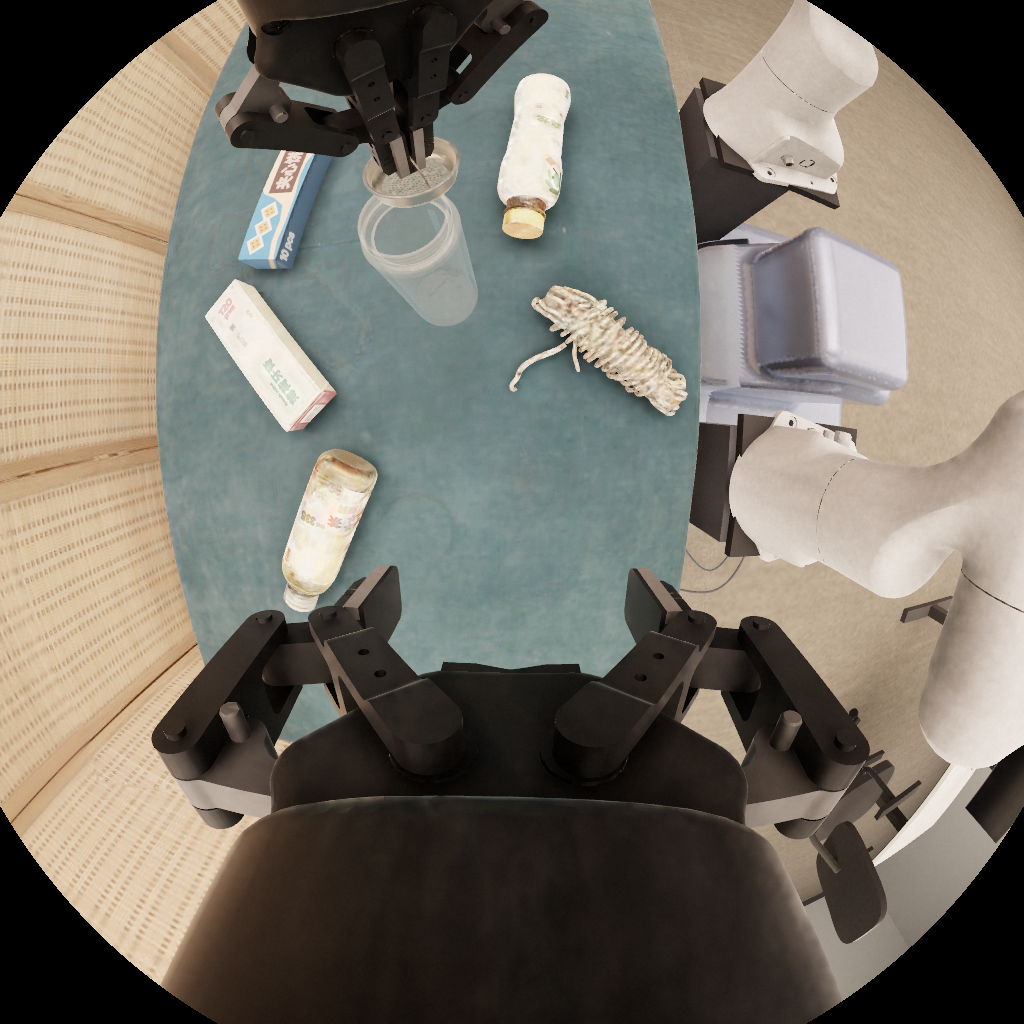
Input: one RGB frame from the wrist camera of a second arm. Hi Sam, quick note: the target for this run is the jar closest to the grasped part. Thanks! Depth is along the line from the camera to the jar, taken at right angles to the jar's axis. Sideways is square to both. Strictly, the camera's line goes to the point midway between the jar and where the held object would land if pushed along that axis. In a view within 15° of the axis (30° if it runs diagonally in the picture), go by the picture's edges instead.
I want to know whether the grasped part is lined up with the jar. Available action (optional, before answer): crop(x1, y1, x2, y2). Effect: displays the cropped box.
crop(290, 70, 530, 310)
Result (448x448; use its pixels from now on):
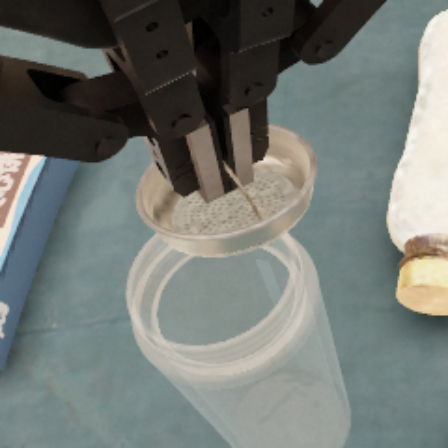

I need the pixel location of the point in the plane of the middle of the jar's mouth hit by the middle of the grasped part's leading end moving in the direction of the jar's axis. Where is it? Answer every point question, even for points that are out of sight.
x=250, y=248

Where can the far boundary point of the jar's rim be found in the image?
x=182, y=219

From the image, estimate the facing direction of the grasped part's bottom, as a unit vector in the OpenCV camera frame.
[-0.02, -0.05, 1.00]

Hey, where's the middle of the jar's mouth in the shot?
x=209, y=274

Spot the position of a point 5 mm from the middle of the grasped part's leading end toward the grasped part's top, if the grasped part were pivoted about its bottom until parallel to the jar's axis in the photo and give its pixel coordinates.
x=230, y=200

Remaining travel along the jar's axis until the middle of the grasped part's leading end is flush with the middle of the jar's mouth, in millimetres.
27 mm

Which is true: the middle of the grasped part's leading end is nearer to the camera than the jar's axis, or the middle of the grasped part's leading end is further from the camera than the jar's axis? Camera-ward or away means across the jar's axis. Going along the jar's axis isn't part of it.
further

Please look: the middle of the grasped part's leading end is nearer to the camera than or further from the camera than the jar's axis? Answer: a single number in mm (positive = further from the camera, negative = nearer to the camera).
3

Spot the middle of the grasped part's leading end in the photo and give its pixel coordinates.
x=234, y=208

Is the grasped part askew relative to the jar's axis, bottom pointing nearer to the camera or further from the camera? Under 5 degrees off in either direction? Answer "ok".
nearer

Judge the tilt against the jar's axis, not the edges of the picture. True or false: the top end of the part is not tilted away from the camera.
False

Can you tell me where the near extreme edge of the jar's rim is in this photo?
x=237, y=335

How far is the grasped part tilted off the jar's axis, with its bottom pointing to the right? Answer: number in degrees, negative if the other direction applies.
-5

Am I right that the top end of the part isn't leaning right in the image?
No
